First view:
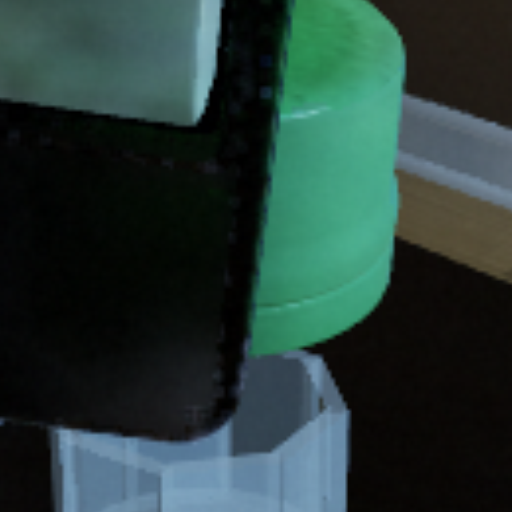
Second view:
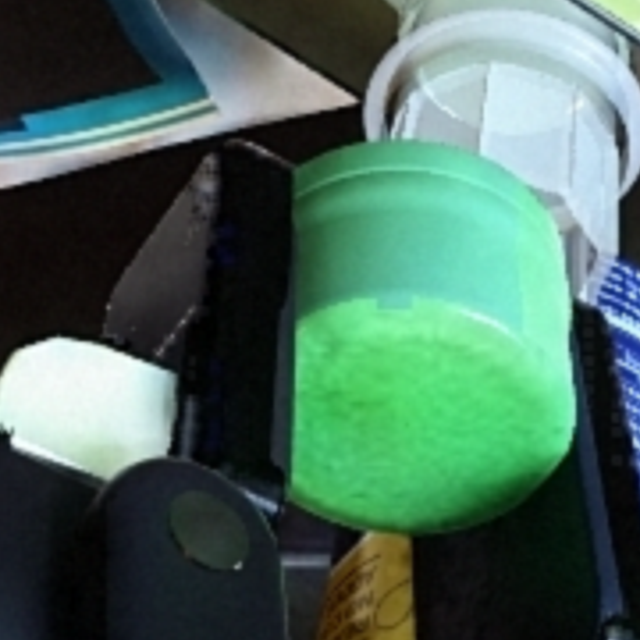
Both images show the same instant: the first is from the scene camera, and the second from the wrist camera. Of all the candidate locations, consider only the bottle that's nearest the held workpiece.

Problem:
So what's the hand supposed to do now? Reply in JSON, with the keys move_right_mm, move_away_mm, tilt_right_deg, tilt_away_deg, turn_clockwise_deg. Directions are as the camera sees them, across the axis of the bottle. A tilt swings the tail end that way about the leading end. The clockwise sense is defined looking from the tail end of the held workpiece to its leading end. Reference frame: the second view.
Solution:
{"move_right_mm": 7.1, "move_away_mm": 3.6, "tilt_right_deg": -7, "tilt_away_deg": 0, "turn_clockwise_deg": 0}
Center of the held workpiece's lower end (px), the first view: (206, 257)
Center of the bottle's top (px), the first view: (195, 397)
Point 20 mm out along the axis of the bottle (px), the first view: (190, 119)
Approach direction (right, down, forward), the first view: [-0.03, 0.88, 0.48]
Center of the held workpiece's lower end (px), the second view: (401, 263)
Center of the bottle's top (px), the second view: (490, 254)
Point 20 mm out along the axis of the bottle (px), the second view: (472, 433)
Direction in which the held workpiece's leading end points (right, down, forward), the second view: [0.08, -0.53, 0.84]
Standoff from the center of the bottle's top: 6.7 mm
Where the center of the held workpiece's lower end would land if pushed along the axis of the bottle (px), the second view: (410, 209)
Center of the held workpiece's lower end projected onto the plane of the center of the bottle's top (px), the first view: (207, 343)
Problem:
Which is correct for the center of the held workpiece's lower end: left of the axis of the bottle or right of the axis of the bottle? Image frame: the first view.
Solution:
Right
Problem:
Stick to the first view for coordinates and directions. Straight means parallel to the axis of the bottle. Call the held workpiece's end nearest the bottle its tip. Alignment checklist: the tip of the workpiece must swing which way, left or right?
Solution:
right
